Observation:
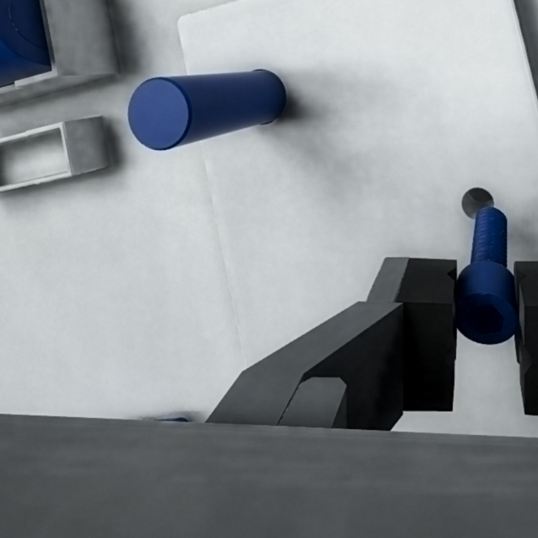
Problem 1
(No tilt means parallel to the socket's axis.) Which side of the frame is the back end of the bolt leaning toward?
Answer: Right

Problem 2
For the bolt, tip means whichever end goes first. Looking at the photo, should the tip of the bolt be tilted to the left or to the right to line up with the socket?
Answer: To the right.

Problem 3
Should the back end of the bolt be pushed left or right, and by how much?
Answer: Left, 4.2°

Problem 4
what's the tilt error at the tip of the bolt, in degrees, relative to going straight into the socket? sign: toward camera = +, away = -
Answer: +15.5°

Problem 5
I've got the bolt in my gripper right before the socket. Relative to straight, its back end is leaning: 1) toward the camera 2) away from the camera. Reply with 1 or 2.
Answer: 2

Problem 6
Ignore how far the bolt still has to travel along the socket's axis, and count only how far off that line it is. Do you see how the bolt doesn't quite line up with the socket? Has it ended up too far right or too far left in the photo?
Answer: It's ended up too far right.

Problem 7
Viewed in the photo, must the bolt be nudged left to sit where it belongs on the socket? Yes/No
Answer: Yes
